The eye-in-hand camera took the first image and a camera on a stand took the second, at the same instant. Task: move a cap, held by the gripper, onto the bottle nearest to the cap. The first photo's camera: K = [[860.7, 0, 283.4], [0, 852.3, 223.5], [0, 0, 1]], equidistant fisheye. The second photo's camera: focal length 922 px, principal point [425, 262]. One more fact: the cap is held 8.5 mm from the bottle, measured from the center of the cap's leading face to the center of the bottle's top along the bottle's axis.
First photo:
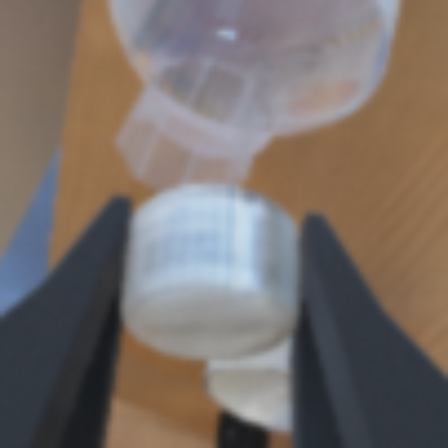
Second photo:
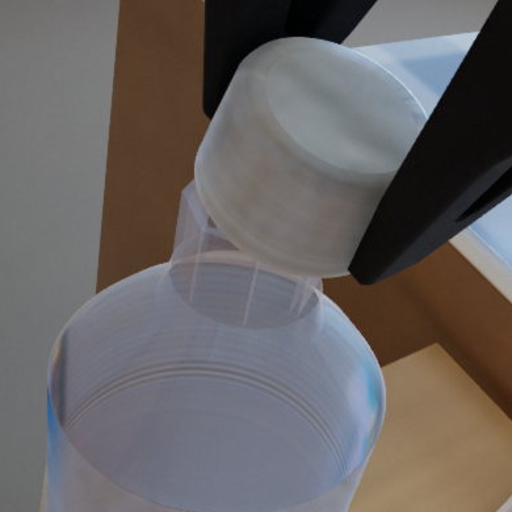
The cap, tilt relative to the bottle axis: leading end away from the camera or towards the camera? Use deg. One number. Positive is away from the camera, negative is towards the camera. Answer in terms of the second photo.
9

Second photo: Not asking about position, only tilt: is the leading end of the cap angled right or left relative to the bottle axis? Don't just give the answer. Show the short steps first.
Leading end at [290, 202]
10 mm back along its center line: [317, 156]
If it were straight, that would be at [304, 145]
The difference has a component of 14.7 px right
At about 7.39 px/mm, that's 14.7 / 7.39 = 2.0 mm
Its tail end leans asin(2.0 / 10) = 12° that way, so its leading end points left
Answer: Left

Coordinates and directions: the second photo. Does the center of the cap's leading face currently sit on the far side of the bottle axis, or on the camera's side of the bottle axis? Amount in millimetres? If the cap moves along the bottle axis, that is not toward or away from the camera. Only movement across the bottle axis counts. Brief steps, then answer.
The second photo: leading end at [290, 202], bottle at [260, 203]
The first photo: leading end at [213, 228], bottle at [179, 161]
Let g be the gap along the axis, d the offset away from the second photo's camera, and s the offset to the right in the second photo
s ≈ 4.3 mm
In the second photo it looks 1.1 mm out along the axis: 0.8 g + 0.6 d - 0.01 s = 1.1
In the first photo it looks 8.4 mm out along the axis: 0.8 g - 0.38 d - 0.47 s = 8.4
Solving: g = 8.5 mm, d = -9.5 mm
Answer: 9.5 mm to the camera's side
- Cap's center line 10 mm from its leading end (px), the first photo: [211, 277]
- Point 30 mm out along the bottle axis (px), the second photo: [297, 31]
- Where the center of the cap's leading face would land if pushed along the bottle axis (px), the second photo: [280, 246]
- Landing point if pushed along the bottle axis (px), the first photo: [227, 191]

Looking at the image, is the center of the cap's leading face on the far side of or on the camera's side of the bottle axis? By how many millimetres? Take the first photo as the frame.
3.0 mm to the far side

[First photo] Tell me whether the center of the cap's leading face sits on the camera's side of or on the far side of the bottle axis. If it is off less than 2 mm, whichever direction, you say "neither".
Far side
